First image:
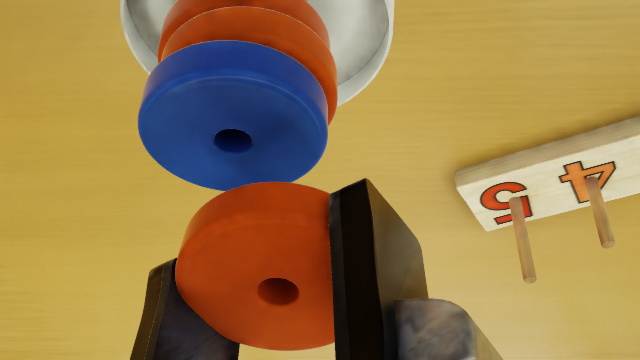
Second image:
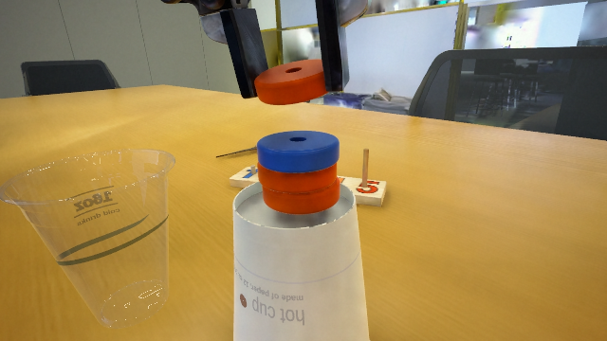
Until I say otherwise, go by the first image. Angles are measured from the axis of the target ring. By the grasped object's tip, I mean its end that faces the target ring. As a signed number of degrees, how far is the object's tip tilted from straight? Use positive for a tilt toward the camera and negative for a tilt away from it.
-14°

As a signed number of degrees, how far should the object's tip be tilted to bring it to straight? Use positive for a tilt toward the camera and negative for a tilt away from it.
+14°

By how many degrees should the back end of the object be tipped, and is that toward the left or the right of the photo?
4°, toward the right.

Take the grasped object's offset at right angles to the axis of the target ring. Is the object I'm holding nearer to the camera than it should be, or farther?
It's farther than it should be.

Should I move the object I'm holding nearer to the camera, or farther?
I should move it nearer.

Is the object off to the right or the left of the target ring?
It's off to the right.

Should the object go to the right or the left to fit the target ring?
It should go to the left.
